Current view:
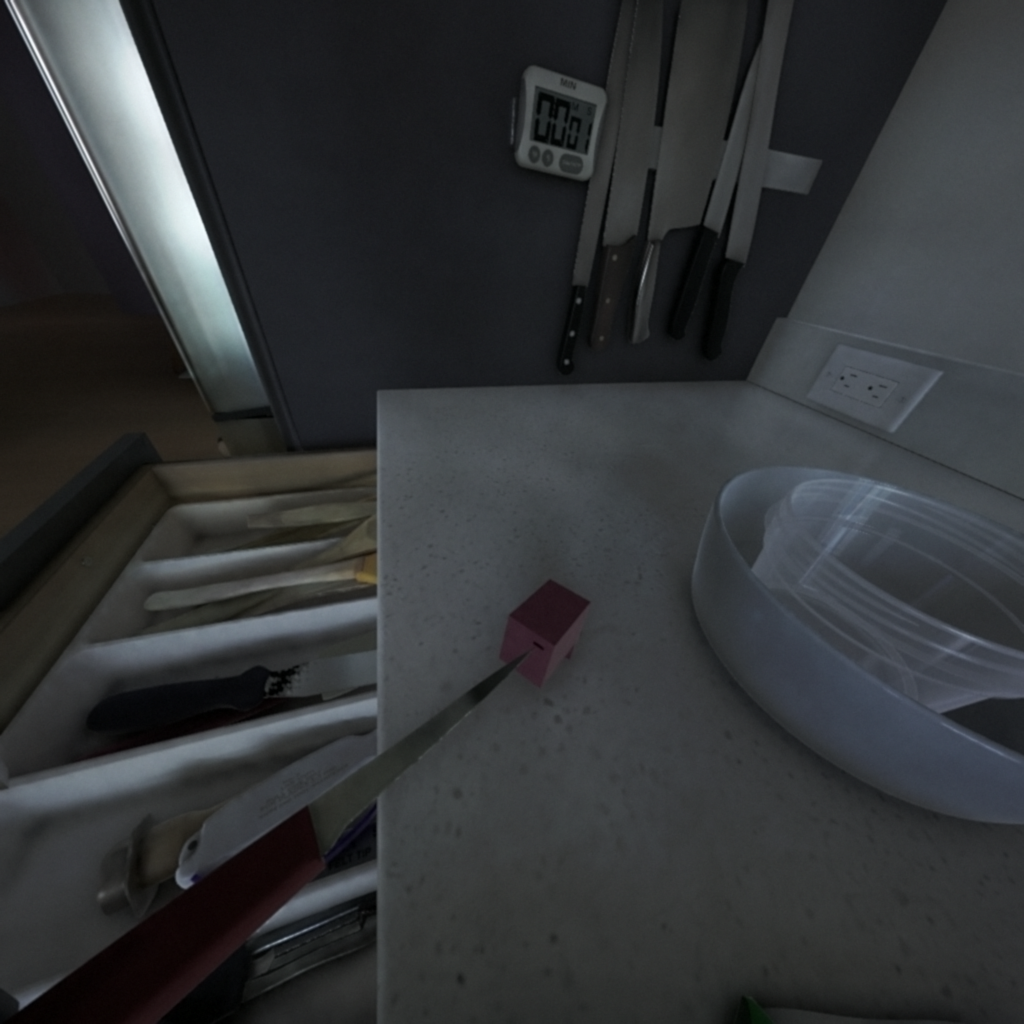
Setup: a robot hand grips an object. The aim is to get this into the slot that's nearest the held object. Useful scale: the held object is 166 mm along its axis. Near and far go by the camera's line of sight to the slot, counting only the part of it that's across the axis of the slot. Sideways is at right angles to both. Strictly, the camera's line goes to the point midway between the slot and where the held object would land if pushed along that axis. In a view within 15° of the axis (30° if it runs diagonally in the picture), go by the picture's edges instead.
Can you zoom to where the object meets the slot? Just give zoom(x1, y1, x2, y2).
zoom(480, 600, 580, 700)
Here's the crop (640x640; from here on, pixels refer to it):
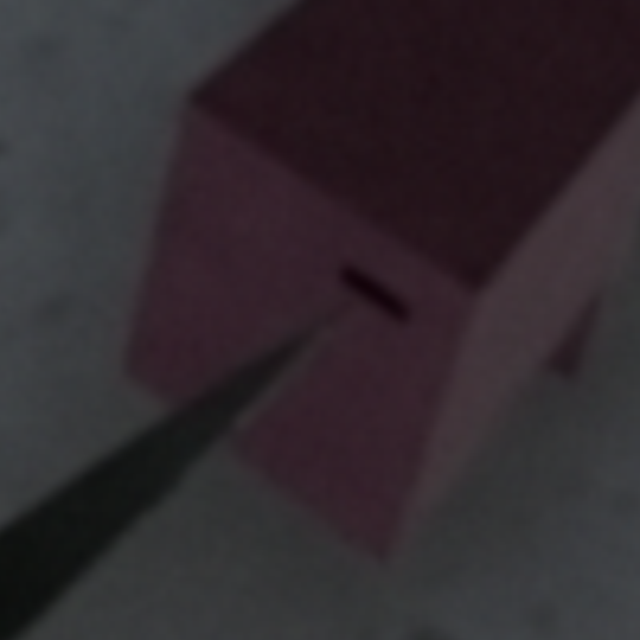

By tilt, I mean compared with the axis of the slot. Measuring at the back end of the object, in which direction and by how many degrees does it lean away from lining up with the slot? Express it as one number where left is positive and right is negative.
+8°

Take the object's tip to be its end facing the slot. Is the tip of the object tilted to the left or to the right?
The tip is tilted to the right.

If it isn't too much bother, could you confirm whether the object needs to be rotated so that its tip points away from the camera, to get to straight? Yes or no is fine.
Yes

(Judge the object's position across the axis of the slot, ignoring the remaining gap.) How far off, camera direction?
4.0 mm too close to the camera.
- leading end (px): (353, 301)
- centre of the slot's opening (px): (374, 291)
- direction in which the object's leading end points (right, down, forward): [0.73, -0.32, 0.61]
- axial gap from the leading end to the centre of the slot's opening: 0.53 cm
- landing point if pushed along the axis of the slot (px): (397, 251)
